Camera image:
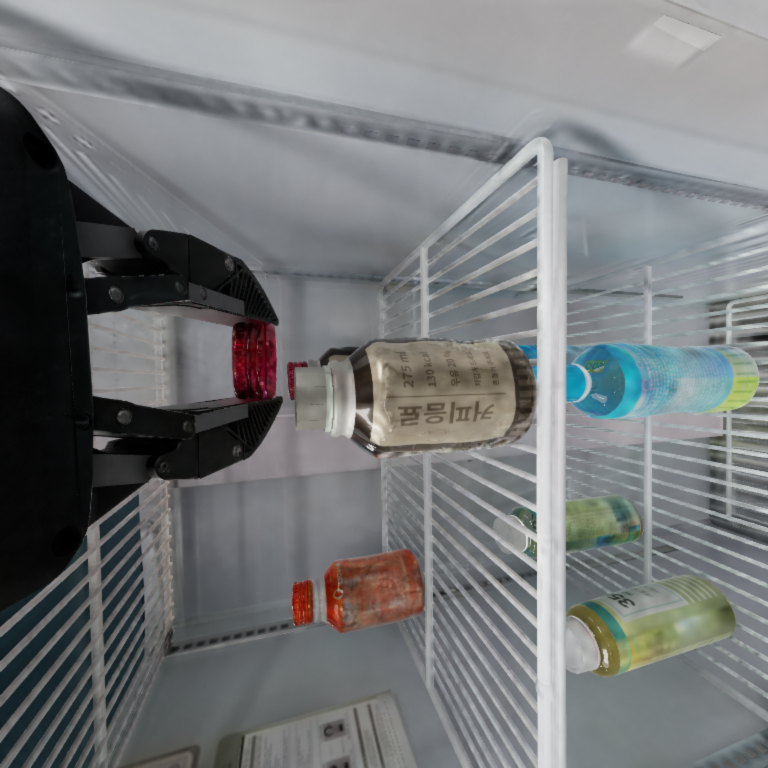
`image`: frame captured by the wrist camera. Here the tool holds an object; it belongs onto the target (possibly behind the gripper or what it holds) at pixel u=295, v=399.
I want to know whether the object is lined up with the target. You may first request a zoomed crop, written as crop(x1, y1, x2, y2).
crop(140, 200, 400, 460)
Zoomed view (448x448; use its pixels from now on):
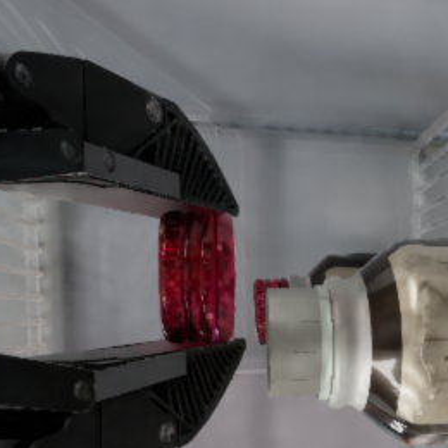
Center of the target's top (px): (267, 343)
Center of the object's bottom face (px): (233, 278)
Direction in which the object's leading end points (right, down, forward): [0.94, -0.02, 0.35]
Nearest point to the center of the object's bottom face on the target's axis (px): (234, 344)
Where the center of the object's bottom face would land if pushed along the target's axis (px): (266, 277)
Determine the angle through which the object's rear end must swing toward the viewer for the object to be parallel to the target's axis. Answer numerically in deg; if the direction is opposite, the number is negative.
-4
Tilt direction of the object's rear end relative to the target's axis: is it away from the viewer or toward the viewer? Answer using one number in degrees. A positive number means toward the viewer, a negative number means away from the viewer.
4
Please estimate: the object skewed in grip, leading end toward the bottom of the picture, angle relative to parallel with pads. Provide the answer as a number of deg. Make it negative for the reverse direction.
1
